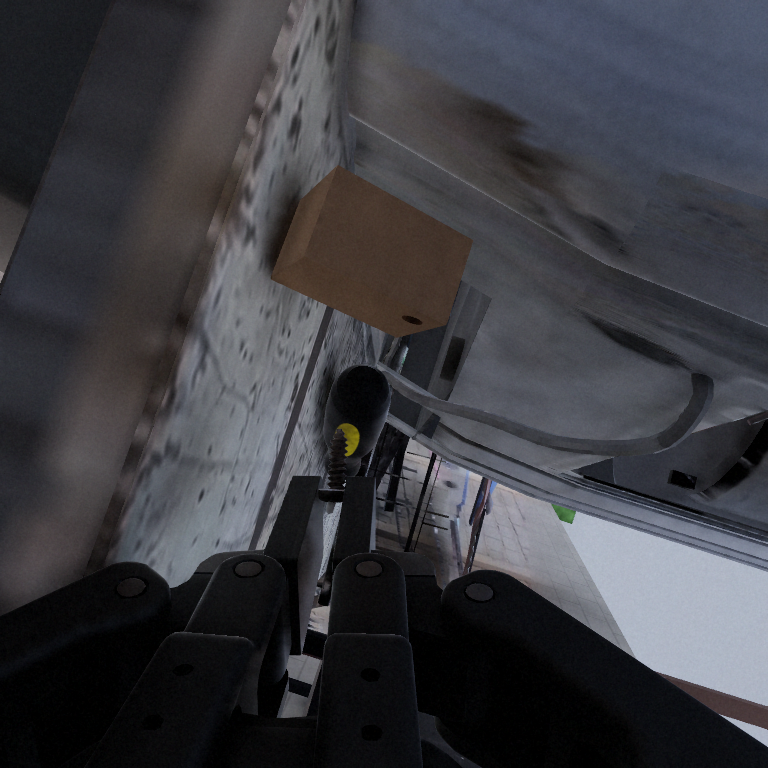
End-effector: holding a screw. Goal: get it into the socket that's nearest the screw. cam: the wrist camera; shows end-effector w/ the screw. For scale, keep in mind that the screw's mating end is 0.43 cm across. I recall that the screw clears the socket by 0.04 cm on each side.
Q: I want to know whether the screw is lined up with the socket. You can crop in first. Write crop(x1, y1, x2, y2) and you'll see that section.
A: crop(260, 270, 540, 550)
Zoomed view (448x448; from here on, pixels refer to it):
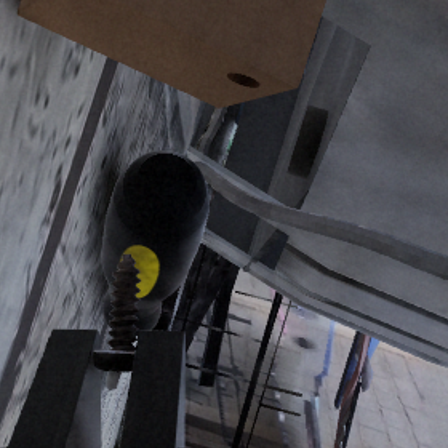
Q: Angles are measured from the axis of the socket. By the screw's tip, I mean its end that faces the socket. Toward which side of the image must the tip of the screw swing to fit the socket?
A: Right
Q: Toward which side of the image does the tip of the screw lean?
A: Left
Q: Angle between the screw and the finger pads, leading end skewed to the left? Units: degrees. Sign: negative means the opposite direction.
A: -1.1
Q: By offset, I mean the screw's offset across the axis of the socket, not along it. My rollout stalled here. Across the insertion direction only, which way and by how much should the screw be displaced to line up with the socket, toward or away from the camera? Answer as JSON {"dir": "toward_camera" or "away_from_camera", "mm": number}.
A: {"dir": "toward_camera", "mm": 2}
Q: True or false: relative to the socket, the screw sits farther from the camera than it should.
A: True
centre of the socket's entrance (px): (243, 80)
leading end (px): (127, 254)
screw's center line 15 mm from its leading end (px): (120, 358)
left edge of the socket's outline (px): (226, 74)
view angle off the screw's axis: 83.7°
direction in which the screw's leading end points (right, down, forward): [0.05, -0.98, 0.18]
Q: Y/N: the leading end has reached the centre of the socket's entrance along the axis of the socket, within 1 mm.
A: no
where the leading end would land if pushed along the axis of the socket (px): (190, 67)
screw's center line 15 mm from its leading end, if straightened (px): (93, 353)
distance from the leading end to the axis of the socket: 8 mm
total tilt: 15.2°
